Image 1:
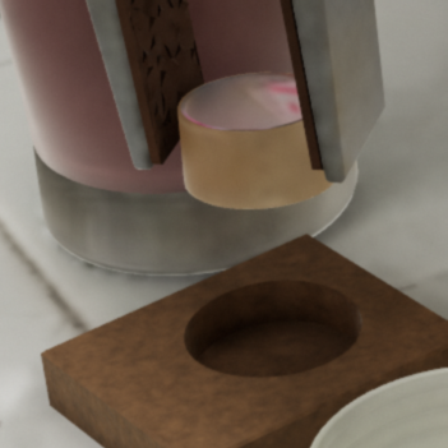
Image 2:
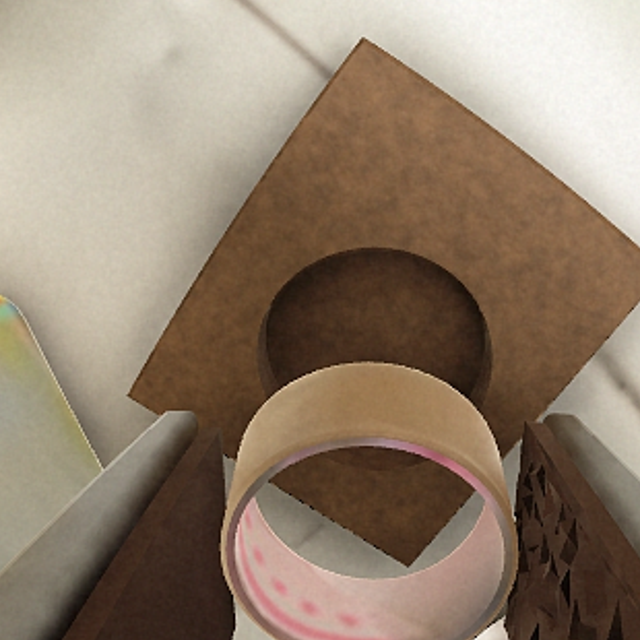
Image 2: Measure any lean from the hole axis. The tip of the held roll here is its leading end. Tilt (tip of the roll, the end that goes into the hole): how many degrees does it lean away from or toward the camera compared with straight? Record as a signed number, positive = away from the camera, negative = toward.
-4°
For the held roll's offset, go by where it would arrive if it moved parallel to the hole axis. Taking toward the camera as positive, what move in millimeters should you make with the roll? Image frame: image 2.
4 mm
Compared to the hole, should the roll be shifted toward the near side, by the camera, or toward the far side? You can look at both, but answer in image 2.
Toward the near side, 4 mm.
